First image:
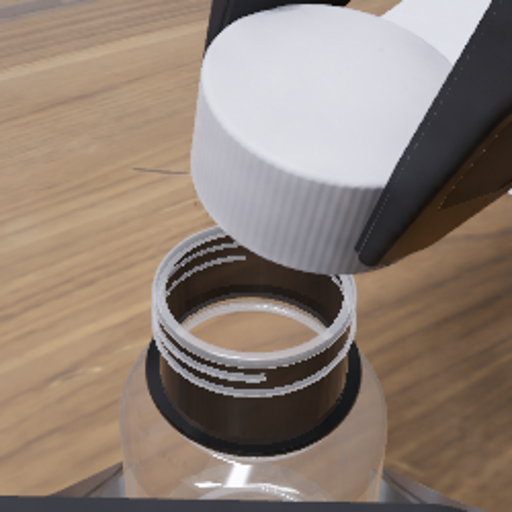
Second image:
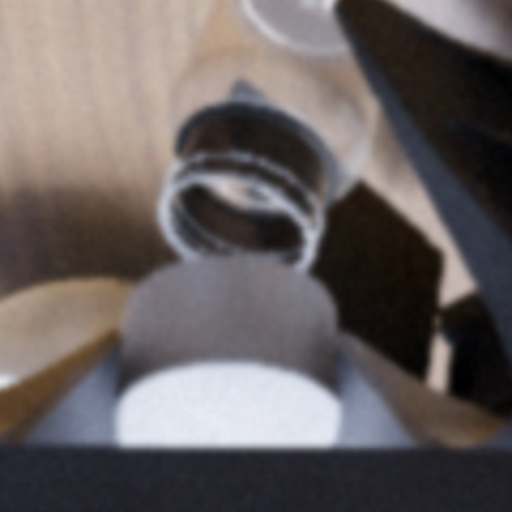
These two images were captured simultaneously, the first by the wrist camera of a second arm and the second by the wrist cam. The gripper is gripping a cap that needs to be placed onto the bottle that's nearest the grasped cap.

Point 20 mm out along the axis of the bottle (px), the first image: (254,177)
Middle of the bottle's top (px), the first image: (254,281)
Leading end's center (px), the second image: (234,316)
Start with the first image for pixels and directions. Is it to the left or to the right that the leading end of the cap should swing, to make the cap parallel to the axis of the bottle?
Right
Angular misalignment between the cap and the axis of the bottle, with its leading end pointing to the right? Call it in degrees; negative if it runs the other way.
-8
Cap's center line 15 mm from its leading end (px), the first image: (334,102)
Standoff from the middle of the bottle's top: 20 mm
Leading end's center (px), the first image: (314,178)
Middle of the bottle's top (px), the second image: (234,234)
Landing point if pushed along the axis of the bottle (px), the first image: (309,285)
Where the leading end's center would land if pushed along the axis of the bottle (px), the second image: (262,218)
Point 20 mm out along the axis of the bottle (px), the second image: (205,328)
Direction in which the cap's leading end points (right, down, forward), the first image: [-0.11, 0.77, 0.63]
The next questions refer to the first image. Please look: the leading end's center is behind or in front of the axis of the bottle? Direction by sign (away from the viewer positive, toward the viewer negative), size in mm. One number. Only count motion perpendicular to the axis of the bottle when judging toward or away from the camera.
0
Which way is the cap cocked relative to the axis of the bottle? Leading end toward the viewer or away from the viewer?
Away
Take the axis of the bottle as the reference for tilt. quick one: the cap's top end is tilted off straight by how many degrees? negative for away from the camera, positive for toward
+13°
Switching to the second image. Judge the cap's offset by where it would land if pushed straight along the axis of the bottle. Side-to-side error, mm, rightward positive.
4 mm
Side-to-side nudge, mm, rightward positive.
-4 mm
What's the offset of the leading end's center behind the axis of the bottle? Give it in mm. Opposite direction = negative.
-8
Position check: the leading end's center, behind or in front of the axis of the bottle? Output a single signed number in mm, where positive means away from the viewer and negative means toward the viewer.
-8
